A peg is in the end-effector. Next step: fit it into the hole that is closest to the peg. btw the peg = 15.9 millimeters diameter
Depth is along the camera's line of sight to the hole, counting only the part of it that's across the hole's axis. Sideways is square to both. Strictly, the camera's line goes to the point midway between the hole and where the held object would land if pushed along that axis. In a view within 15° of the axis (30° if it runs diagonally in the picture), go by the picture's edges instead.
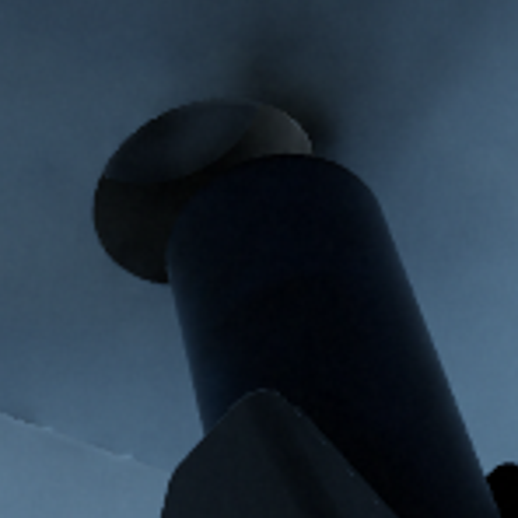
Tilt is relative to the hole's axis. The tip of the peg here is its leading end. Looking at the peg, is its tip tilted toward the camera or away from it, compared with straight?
away
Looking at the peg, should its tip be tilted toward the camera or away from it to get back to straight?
toward
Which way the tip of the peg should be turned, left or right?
It should be turned to the left.
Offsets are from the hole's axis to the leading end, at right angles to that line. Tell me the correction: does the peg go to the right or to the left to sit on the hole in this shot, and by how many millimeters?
To the left, 3.1 millimeters
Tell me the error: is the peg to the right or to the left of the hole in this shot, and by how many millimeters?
To the right, 3.1 millimeters
